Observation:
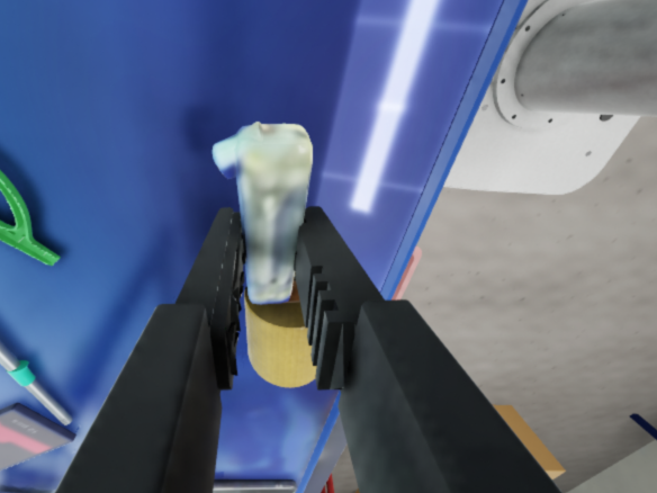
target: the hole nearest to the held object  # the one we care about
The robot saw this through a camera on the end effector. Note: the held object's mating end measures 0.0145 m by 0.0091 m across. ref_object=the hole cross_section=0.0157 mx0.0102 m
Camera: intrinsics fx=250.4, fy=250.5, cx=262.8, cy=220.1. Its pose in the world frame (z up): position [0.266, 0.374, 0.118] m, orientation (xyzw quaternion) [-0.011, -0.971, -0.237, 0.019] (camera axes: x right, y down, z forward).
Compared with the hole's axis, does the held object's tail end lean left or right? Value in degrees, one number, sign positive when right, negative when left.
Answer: 1
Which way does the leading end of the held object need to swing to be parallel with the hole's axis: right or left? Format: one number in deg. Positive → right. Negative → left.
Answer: 1
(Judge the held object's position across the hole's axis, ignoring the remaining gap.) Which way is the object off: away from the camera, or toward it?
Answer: toward
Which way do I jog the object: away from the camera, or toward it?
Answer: away
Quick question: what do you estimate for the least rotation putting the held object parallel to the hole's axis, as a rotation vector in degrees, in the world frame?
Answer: [19, 0, -1]
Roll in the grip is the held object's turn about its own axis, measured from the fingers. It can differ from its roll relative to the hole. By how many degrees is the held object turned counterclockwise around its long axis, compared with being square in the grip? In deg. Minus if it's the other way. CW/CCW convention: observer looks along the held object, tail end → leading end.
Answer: 2
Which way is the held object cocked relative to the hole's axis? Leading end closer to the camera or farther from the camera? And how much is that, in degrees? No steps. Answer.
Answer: farther, 19 deg
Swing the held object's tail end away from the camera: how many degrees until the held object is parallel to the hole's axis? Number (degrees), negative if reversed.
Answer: 19
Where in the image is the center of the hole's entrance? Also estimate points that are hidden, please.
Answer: [289, 290]
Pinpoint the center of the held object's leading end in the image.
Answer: [269, 294]
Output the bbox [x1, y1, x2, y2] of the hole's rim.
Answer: [266, 280, 313, 302]
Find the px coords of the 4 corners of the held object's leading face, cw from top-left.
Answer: [250, 285], [286, 283], [288, 304], [251, 306]
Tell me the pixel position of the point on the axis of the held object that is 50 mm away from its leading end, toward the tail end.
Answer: [270, 182]
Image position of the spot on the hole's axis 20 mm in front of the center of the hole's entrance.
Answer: [291, 245]
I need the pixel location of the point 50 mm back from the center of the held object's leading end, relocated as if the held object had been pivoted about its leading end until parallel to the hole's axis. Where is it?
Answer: [268, 152]
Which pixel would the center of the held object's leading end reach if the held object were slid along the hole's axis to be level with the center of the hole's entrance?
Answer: [269, 297]
